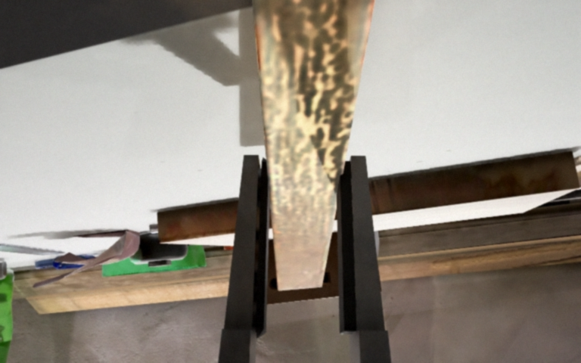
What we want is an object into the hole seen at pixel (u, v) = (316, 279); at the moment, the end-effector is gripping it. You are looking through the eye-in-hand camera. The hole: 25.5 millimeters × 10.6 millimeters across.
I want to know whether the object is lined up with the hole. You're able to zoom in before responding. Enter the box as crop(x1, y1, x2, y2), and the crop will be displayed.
crop(230, 210, 380, 360)
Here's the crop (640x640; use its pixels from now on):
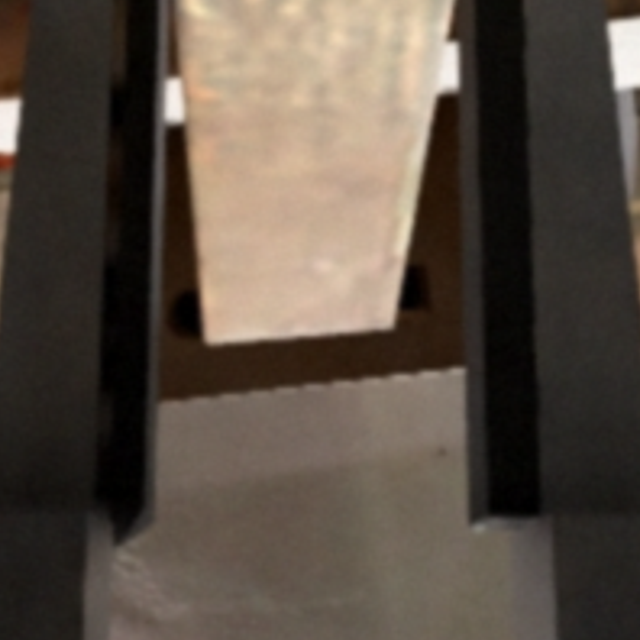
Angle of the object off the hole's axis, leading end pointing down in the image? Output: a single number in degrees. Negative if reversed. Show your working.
Leading end at x=297, y=312
50 mm back along its center line: x=304, y=140
If it were straight, that would be at x=300, y=333
The difference has a component of 192.5 px up in the image
At about 11.89 px/mm, that's 192.5 / 11.89 = 16.2 mm
Its tail end leans asin(16.2 / 50) = 19° that way, so its leading end points down in the image
=> 19
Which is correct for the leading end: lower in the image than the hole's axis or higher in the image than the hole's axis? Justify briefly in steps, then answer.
Leading end at x=297, y=312, hole at x=370, y=295
Gap along the axis ≈ 226.2 mm
Pushed straight in, it lands at x=290, y=276
Its miss has a component of 19.2 px up in the image
Scale that way ≈ 4.76 px/mm
Offset = 19.2 / 4.76 = 4.0 mm
=> higher
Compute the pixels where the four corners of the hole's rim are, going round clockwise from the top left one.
x=308, y=277, x=426, y=264, x=432, y=314, x=314, y=327
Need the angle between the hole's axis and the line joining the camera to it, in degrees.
3°
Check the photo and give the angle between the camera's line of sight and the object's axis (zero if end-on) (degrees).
17°
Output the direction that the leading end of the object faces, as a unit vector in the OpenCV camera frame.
[0.00, 0.48, 0.88]
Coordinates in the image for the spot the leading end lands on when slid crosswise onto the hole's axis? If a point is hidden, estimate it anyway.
x=456, y=351
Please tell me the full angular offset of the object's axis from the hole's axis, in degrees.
19°
